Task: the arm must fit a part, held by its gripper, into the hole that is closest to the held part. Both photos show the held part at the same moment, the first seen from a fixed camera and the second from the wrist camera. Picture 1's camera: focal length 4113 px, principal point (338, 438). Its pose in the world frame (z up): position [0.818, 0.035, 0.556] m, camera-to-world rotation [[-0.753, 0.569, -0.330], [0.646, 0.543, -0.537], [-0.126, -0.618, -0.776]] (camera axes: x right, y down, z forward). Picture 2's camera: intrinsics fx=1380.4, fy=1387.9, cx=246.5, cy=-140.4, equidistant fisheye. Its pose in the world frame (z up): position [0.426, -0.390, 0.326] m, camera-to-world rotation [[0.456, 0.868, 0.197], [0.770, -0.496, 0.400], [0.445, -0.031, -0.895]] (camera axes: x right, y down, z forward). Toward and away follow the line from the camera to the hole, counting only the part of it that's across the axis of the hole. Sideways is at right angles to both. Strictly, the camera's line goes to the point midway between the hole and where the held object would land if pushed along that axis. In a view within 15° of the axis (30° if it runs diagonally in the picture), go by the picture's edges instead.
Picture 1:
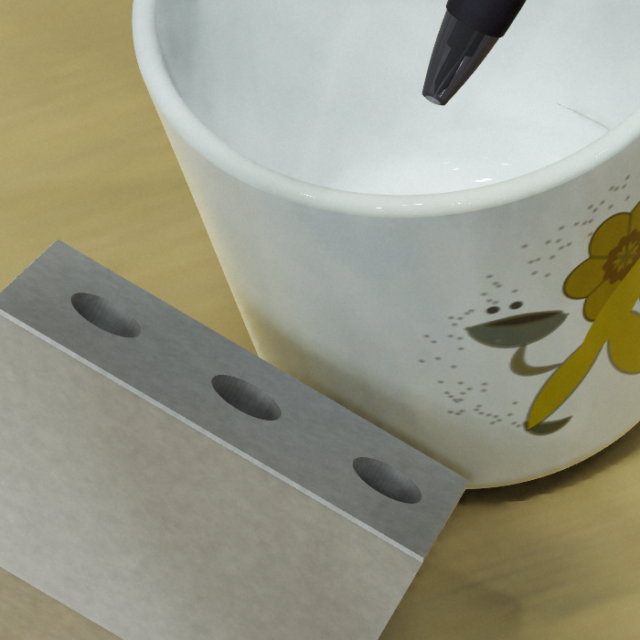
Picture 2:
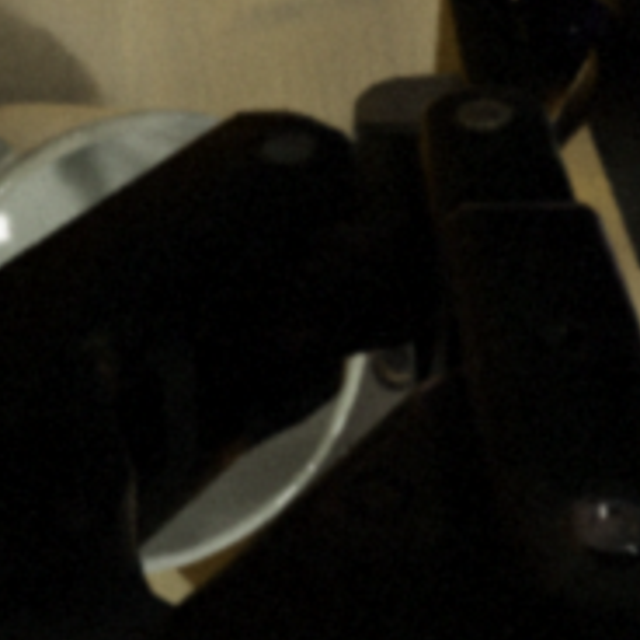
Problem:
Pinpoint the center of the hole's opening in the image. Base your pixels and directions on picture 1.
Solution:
(246, 397)
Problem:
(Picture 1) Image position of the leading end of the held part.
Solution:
(432, 100)
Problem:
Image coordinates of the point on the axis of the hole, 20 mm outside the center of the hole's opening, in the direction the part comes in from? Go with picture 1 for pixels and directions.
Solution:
(305, 291)
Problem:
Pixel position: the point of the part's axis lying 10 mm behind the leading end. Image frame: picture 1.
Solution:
(462, 43)
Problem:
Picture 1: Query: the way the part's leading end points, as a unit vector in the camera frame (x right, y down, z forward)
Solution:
[-0.44, 0.82, 0.38]
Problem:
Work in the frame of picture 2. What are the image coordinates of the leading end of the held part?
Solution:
(393, 372)
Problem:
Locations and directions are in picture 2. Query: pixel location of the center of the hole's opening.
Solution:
(366, 463)
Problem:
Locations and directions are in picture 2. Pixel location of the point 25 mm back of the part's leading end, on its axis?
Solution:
(414, 330)
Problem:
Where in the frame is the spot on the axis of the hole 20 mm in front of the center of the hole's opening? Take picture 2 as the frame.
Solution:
(378, 439)
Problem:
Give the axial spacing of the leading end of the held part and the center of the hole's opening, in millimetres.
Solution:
55.5 mm
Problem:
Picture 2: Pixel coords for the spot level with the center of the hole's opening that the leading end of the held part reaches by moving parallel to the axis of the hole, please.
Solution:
(358, 450)
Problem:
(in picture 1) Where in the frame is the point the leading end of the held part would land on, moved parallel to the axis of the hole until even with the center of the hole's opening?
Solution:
(264, 400)
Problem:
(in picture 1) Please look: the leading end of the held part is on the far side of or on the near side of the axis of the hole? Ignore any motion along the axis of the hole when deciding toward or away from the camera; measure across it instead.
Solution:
far side
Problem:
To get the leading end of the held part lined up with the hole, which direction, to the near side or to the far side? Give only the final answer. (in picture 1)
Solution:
near side
